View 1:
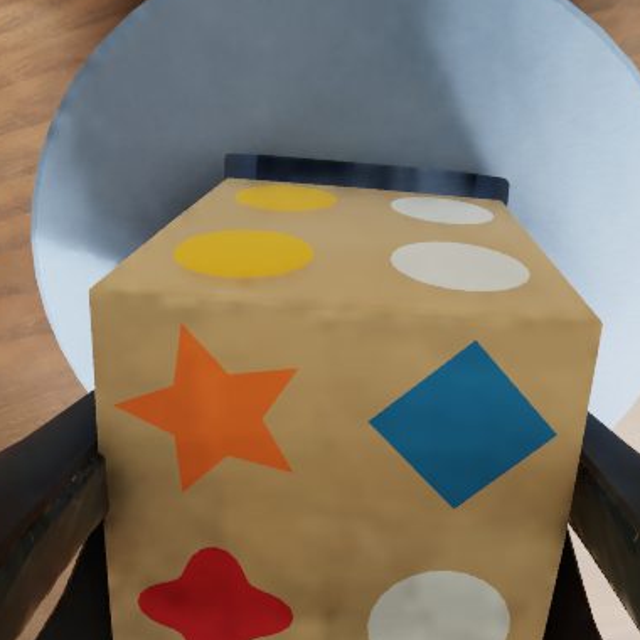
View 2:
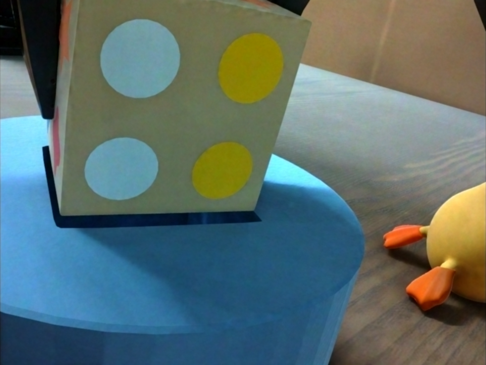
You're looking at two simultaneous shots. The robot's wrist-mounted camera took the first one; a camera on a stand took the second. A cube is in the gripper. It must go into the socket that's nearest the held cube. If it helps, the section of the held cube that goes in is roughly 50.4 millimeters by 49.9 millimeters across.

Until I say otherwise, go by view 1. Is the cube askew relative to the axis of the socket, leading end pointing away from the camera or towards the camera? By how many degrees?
5.7° away
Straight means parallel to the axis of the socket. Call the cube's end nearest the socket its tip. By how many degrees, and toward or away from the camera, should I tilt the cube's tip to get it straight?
5.7 degrees, toward the camera.
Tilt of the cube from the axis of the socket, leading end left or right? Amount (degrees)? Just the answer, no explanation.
0.2° left
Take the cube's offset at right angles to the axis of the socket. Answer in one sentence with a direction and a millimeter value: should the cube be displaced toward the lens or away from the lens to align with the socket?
It should be displaced 3.3 mm toward the lens.
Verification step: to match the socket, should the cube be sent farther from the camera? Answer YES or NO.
NO
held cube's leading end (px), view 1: (352, 313)
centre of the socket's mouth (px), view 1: (355, 292)
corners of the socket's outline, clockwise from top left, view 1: (222, 147), (514, 177), (466, 413), (221, 388)
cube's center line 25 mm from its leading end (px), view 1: (346, 388)
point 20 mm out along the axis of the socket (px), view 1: (349, 355)
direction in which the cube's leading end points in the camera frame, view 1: [0.03, -0.28, 0.96]
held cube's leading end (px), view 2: (143, 168)
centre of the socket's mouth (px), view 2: (144, 181)
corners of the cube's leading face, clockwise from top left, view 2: (44, 128), (197, 135), (255, 214), (59, 220)
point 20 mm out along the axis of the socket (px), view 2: (153, 110)
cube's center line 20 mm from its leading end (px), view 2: (154, 101)
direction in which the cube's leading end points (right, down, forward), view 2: [-0.23, 0.87, 0.44]
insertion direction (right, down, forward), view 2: [-0.19, 0.91, 0.36]
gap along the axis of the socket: 2.3 mm
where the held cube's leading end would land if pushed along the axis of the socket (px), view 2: (142, 176)
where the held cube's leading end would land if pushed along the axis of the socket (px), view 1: (352, 307)
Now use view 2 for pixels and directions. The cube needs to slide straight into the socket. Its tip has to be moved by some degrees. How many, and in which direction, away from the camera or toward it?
5.5 degrees, toward the camera.
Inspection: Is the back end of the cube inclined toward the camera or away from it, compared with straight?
The back end is inclined 5.5° toward the camera.
